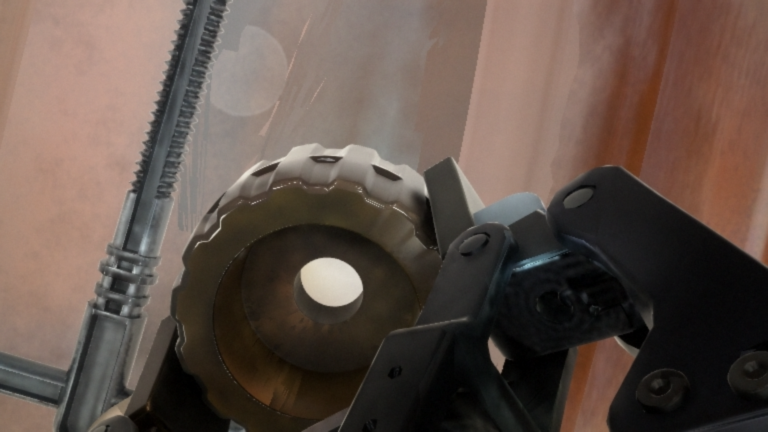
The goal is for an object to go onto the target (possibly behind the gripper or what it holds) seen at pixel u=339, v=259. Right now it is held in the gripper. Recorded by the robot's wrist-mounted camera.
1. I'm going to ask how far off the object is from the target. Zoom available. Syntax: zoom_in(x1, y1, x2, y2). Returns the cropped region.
zoom_in(120, 62, 490, 432)
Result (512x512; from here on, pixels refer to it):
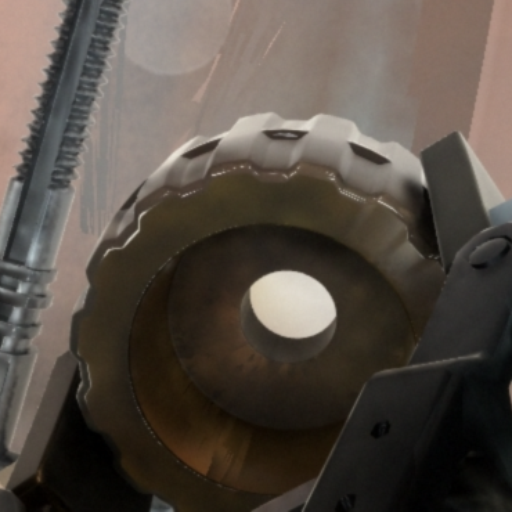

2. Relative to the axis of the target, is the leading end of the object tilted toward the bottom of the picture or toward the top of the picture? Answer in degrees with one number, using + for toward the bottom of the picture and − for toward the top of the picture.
-7

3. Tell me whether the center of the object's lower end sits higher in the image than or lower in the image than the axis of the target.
Lower

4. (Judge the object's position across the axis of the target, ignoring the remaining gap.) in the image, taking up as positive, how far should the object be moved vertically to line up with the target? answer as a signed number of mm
+2.3 mm

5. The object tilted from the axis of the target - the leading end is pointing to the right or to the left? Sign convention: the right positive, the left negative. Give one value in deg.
1

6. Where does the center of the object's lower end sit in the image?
(296, 293)

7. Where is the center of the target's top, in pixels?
(303, 273)

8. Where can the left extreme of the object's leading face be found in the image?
(113, 291)

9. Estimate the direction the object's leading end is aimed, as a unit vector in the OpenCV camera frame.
[0.05, -0.25, 0.97]

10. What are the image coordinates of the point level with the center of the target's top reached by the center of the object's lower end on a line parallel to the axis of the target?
(298, 287)

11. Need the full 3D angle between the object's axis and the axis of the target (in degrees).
7
